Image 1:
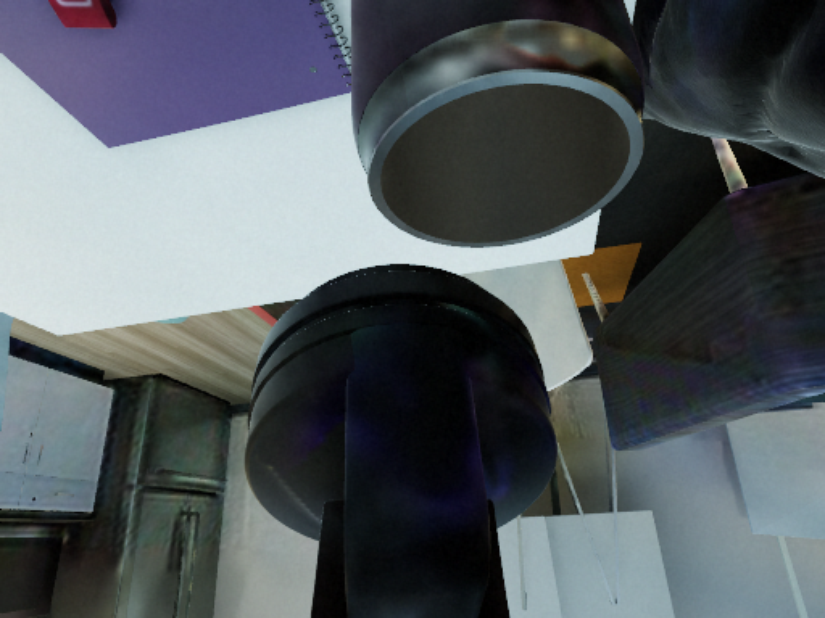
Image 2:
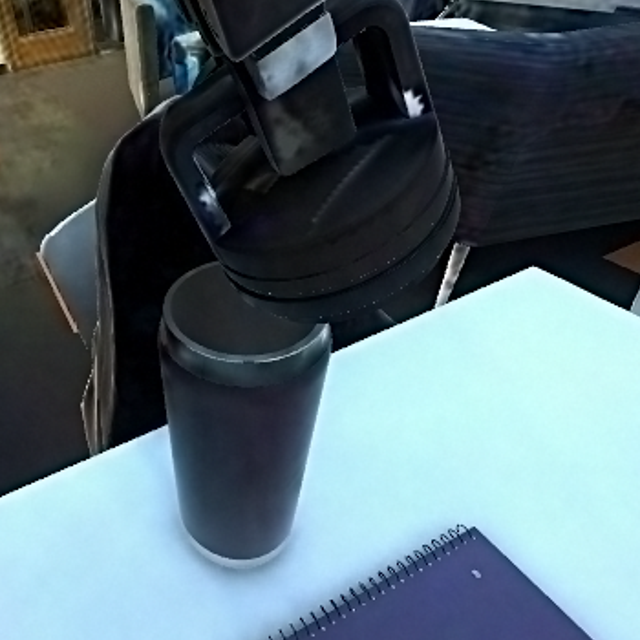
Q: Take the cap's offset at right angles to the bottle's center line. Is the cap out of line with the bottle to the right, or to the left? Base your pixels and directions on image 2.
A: right
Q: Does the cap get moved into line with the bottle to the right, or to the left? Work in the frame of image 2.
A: left
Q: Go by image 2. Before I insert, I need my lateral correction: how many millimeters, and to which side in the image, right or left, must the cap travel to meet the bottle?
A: 34 mm, left
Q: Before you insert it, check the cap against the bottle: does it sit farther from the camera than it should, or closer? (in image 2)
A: Closer
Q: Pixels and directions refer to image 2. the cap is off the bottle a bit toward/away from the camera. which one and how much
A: toward, 19 mm
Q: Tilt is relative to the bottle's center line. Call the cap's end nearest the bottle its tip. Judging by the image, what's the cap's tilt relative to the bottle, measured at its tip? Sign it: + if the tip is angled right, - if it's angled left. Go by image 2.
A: 24°
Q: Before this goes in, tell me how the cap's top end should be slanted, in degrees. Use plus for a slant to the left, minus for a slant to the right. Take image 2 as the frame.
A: -24°
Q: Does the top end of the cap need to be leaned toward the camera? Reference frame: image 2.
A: No
